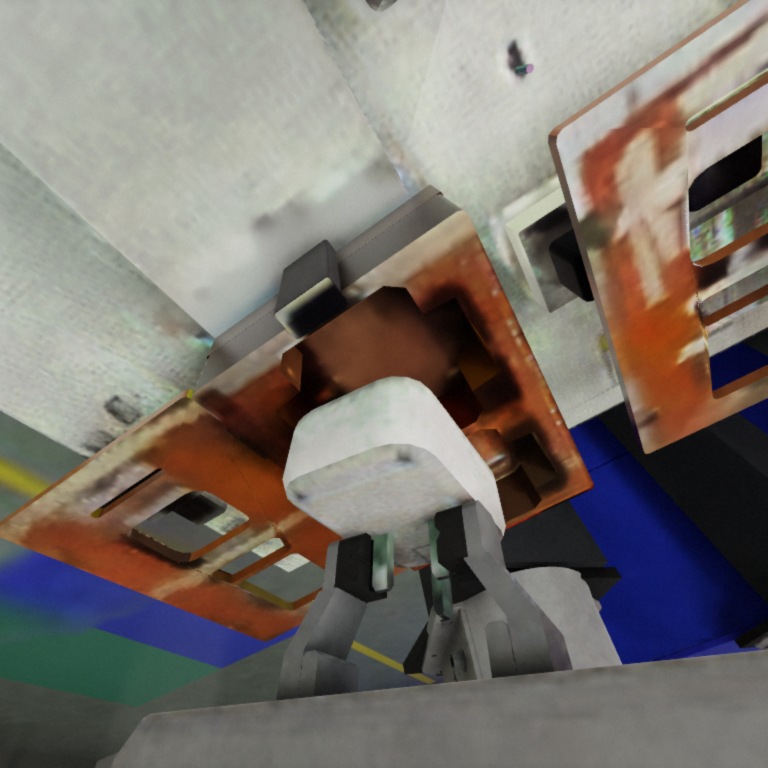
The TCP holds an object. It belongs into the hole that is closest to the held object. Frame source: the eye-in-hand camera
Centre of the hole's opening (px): [390, 391]
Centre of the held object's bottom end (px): [400, 450]
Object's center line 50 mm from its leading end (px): [403, 581]
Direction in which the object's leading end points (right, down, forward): [0.01, -0.68, 0.73]
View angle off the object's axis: 52.7 deg
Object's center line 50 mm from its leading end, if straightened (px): [428, 570]
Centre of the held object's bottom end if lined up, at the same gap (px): [400, 432]
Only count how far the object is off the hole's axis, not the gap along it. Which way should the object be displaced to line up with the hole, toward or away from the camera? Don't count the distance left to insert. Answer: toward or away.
toward
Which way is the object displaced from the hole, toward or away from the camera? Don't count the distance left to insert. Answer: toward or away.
away
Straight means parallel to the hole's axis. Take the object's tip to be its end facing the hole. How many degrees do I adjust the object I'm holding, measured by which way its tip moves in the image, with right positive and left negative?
-9.9°
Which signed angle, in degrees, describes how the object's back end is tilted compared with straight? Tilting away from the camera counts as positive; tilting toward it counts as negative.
+5.7°
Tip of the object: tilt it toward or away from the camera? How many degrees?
Away, 5.7°
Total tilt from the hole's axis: 11.5 deg
